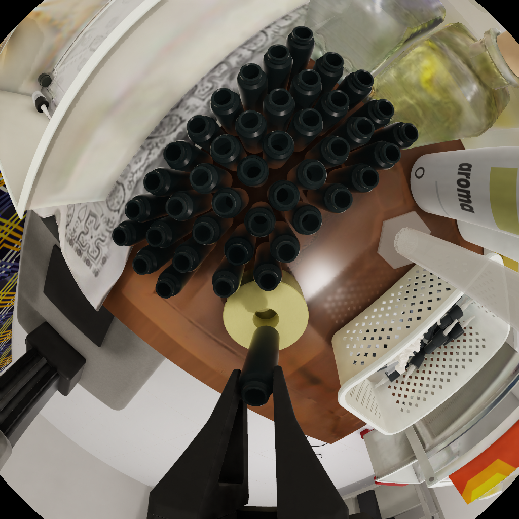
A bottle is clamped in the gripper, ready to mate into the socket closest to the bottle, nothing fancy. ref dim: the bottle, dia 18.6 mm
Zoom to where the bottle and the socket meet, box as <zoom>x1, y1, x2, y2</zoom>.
<zoom>140, 250, 330, 440</zoom>
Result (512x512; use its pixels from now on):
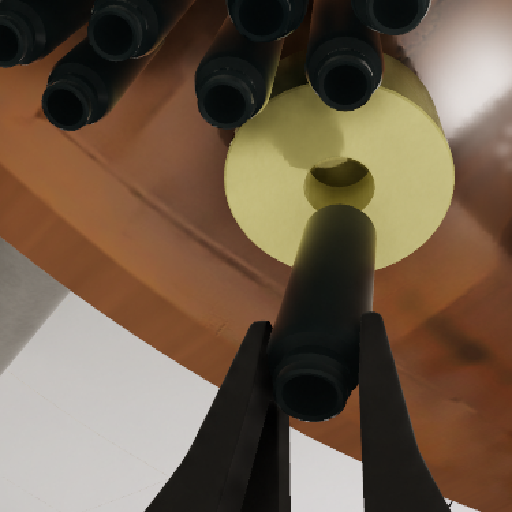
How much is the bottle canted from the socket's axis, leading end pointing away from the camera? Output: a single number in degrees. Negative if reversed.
9.9
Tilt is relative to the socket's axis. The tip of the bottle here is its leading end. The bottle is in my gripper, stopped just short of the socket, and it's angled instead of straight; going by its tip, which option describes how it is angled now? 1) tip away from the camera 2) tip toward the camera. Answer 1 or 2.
1
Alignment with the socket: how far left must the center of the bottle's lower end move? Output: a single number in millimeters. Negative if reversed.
0
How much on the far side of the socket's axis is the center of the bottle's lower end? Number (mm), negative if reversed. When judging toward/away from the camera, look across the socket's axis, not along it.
-2
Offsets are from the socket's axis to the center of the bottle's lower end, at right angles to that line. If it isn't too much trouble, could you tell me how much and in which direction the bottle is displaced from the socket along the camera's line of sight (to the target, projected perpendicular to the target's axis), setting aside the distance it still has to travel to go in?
2 mm toward the camera
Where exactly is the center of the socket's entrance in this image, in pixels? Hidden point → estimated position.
(339, 187)
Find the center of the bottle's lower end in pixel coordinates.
(340, 235)
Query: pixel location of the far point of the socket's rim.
(339, 217)
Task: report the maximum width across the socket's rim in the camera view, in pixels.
72 px
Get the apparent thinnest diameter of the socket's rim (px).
60 px
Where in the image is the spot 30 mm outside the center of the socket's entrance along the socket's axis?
(339, 249)
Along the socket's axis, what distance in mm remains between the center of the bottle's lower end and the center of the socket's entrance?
27 mm
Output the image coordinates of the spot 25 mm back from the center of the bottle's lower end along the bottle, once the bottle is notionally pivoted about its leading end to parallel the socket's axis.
(340, 300)
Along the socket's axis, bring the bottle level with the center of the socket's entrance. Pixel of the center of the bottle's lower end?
(340, 182)
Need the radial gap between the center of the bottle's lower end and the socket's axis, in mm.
2 mm
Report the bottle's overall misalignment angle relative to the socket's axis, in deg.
10.9°
